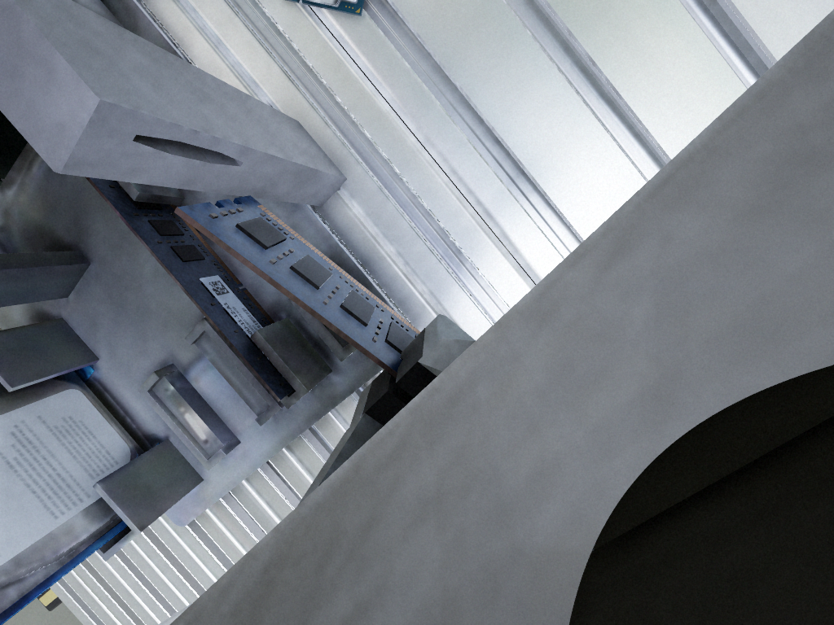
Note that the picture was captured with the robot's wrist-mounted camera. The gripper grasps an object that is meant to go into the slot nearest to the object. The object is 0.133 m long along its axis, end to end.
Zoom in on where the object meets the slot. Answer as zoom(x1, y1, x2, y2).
zoom(0, 60, 450, 510)
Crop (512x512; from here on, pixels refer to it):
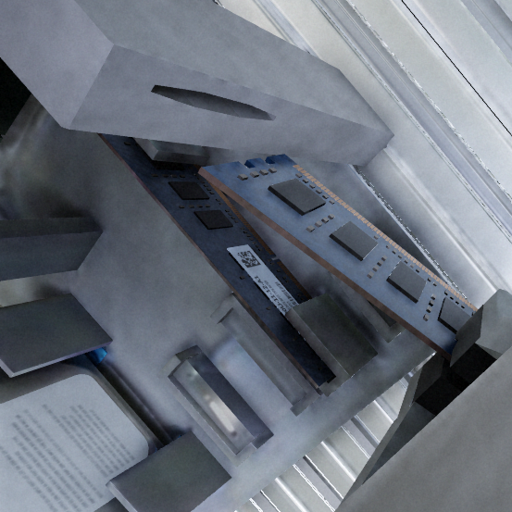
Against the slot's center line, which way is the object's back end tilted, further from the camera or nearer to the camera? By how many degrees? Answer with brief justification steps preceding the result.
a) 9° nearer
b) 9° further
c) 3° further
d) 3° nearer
If it were straight, the object would be seen about 61° from end-on
It's seen about 70° from end-on
Its back end leans 70 - 61 = 9° further from the camera, so its leading end points nearer to the camera
Answer: b
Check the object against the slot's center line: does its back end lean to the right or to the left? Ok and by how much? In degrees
12° right
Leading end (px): (248, 161)
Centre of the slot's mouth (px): (224, 106)
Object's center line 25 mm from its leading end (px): (345, 237)
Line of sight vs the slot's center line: 55°
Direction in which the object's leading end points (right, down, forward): [-0.76, -0.62, -0.21]
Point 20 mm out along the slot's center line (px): (286, 178)
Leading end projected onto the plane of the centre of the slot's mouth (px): (210, 117)
